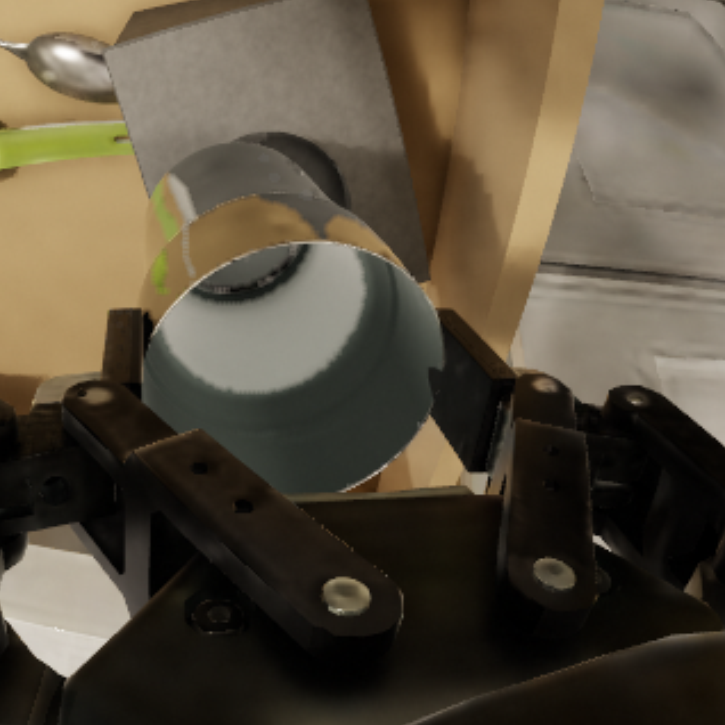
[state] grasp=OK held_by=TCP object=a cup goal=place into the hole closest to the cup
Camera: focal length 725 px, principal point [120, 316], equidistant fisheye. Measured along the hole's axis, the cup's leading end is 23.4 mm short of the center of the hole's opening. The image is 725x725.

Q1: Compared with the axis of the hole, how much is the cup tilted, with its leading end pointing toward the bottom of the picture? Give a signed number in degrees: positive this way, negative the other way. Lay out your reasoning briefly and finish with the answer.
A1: Leading end at [231, 222]
50 mm back along its center line: [258, 289]
If it were straight, that would be at [239, 265]
The difference has a component of 23.9 px toward the bottom of the picture
At about 3.59 px/mm, that's 23.9 / 3.59 = 6.7 mm
Its back end leans asin(6.7 / 50) = 8° that way, so its leading end points toward the top of the picture
So: -8

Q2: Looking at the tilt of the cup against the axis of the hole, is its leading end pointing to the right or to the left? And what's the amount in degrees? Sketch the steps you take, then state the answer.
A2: Leading end at [231, 222]
50 mm back along its center line: [258, 289]
If it were straight, that would be at [239, 265]
The difference has a component of 20.2 px to the right
At about 3.73 px/mm, that's 20.2 / 3.73 = 5.4 mm
Its back end leans asin(5.4 / 50) = 6° that way, so its leading end points to the left
So: left, 6°

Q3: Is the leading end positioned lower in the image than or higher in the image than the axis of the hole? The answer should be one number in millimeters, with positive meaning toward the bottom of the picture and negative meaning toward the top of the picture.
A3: -1.6

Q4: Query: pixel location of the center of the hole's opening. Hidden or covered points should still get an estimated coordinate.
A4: [270, 214]

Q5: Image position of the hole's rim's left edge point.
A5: [187, 211]

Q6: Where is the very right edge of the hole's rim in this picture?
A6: [351, 217]

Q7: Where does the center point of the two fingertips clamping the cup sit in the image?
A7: [277, 342]

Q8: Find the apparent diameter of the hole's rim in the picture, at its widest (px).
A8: 164 px

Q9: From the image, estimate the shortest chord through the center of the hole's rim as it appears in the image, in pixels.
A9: 160 px

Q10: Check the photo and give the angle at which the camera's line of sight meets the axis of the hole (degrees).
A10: 14°

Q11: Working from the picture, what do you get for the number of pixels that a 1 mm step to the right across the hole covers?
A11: 2.7

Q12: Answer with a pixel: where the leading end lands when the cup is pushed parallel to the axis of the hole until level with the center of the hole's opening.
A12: [228, 207]
